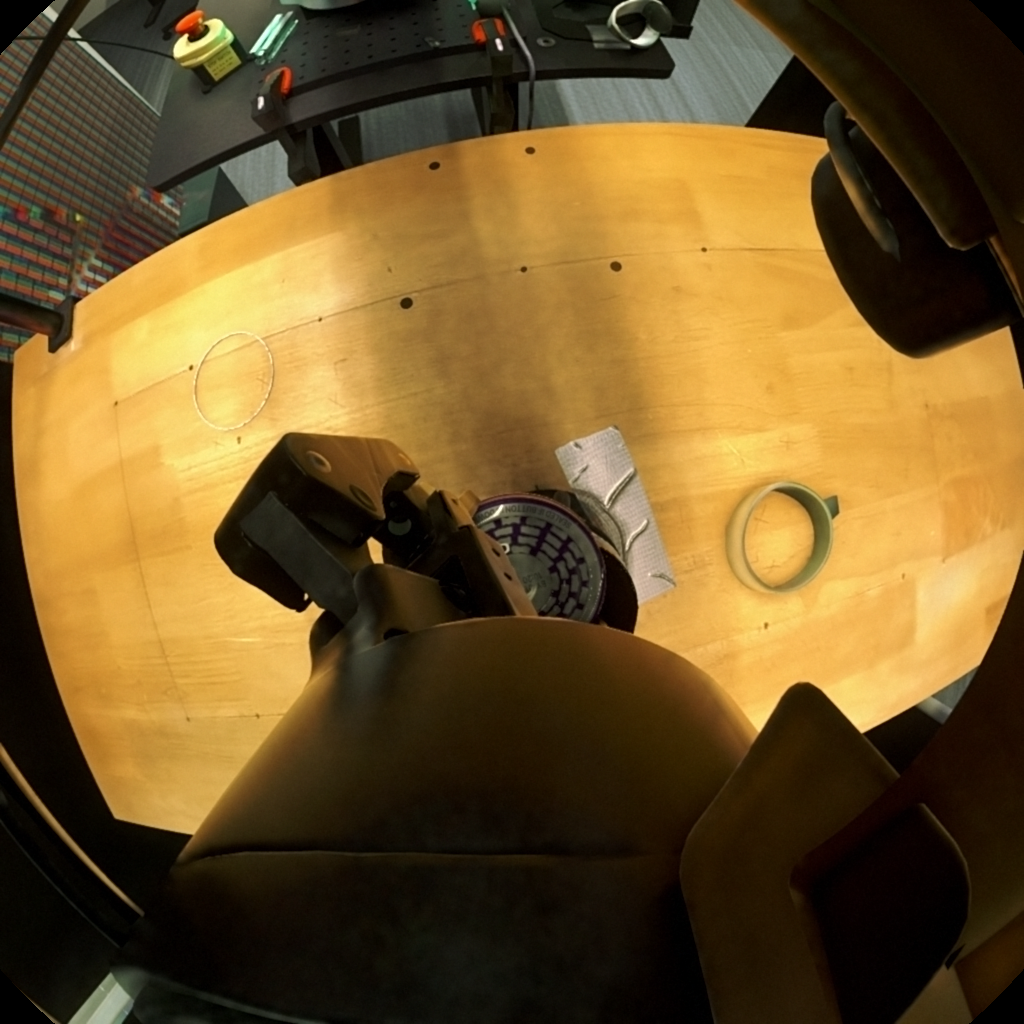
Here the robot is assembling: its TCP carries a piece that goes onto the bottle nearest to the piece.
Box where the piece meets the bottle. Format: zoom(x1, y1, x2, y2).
zoom(400, 320, 830, 750)
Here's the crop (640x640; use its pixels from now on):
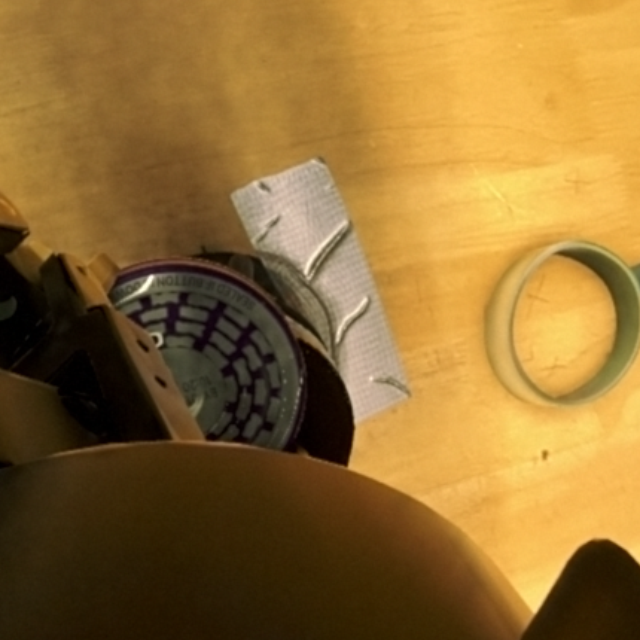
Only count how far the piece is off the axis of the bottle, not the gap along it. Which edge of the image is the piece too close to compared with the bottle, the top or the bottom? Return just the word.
top
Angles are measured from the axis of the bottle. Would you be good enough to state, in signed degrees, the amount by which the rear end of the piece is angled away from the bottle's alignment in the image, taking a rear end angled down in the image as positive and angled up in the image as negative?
+6.0°
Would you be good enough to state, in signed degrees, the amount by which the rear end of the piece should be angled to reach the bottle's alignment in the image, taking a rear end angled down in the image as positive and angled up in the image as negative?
-6.0°
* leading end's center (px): (174, 386)
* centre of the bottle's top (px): (251, 442)
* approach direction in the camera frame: [0.01, -0.05, 1.00]
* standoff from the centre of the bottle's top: 13.8 mm
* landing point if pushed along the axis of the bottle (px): (174, 377)
